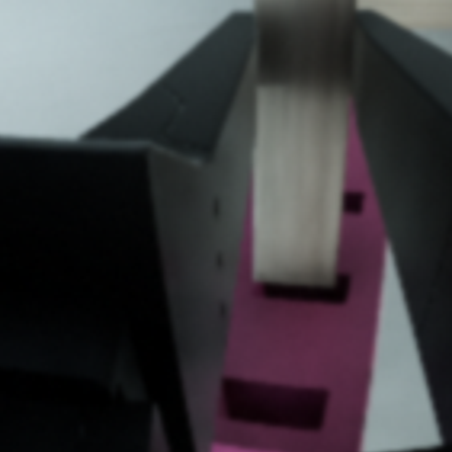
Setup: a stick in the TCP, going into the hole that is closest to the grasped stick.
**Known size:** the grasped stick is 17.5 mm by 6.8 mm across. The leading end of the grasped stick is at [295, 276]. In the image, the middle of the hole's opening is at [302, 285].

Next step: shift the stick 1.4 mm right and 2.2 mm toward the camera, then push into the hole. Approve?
No. Tilt the stick's tail end 4 degrees left and 4 degrees away from the camera, pivoting on its leading end. Turn it 8 degrees clockwise, as seen from its tail end. Then make that move, and push it straight in.

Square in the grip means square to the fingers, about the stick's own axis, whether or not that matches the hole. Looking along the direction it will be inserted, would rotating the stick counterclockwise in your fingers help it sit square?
Yes

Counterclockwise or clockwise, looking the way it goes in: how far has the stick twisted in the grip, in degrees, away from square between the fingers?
clockwise, 7 degrees

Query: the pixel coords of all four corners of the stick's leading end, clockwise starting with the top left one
[257, 263], [334, 267], [334, 288], [254, 284]

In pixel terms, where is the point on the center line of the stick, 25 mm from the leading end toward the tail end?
[299, 190]

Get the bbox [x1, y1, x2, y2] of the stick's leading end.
[254, 263, 334, 288]

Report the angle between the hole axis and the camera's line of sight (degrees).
47 degrees

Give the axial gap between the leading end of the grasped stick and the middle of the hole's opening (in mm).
1.1 mm

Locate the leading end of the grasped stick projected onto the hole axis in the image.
[302, 282]

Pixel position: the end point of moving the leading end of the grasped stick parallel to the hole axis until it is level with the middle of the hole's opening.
[295, 279]
